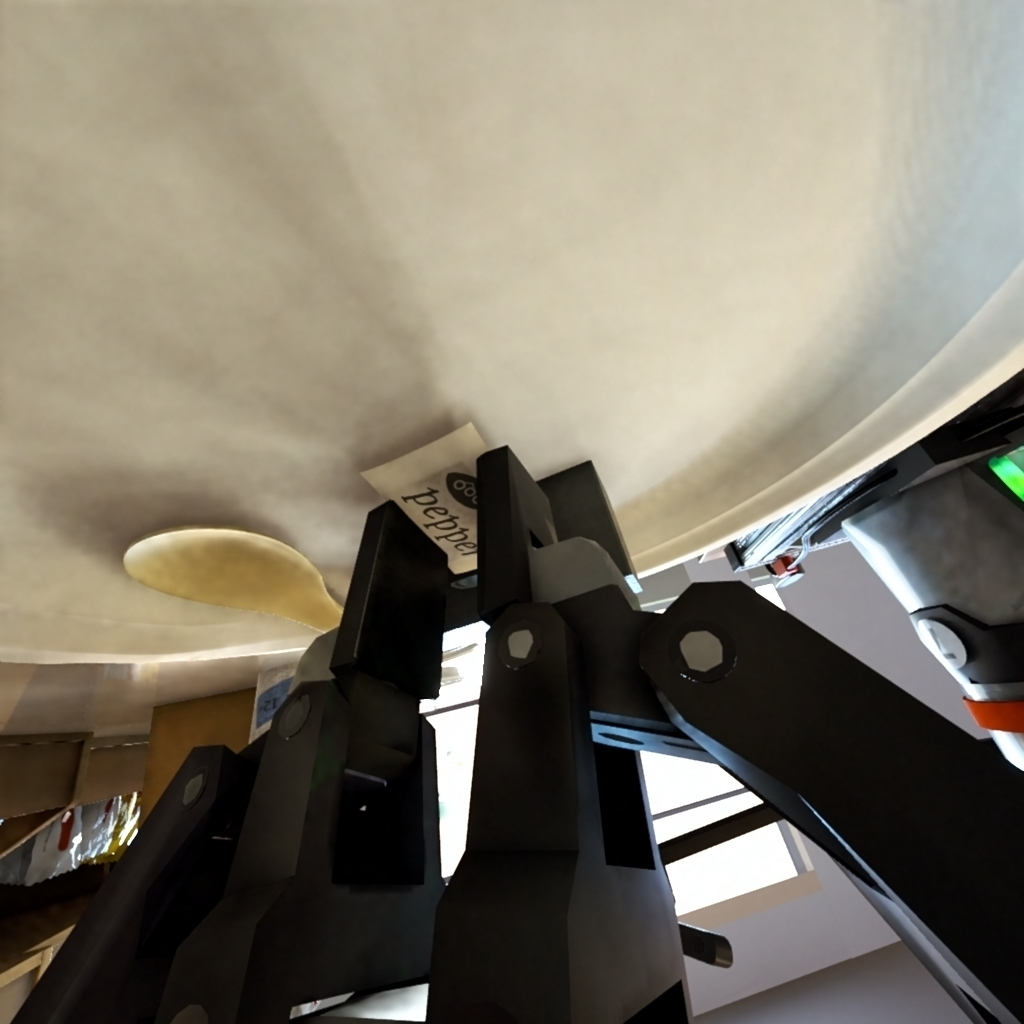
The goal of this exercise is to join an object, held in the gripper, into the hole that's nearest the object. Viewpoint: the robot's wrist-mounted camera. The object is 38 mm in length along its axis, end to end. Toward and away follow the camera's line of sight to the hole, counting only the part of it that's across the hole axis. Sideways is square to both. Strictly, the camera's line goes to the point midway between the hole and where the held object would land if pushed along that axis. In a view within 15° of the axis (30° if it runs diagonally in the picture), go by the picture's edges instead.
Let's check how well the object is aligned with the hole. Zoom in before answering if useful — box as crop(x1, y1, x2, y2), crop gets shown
crop(370, 410, 630, 670)
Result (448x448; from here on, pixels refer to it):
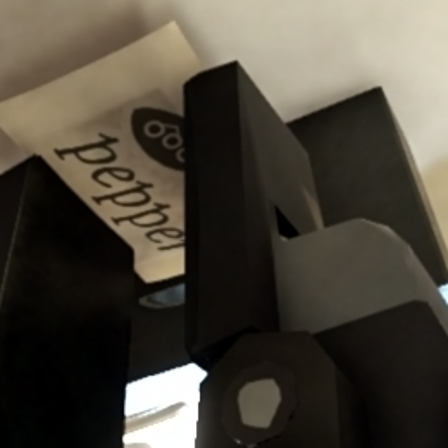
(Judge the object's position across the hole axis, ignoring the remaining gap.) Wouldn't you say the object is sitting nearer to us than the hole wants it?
Yes
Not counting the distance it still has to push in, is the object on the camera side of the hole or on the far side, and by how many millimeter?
On the camera side, 3 mm.
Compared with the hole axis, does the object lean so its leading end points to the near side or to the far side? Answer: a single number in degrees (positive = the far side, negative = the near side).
-16.6
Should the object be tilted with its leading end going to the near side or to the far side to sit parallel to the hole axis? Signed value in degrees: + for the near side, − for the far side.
-16.6
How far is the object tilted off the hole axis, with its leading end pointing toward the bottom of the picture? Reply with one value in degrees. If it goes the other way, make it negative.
17.1
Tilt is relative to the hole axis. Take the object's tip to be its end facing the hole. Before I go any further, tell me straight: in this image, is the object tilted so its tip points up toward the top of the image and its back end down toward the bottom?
No
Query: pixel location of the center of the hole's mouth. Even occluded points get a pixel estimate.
[221, 280]
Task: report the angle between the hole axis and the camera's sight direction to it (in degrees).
26.4°
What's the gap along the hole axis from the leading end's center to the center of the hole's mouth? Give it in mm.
8 mm
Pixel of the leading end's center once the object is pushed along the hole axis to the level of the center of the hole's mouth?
[243, 269]
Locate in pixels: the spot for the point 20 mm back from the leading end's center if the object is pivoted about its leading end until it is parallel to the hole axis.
[158, 223]
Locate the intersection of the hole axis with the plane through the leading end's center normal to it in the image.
[199, 270]
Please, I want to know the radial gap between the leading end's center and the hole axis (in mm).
4 mm
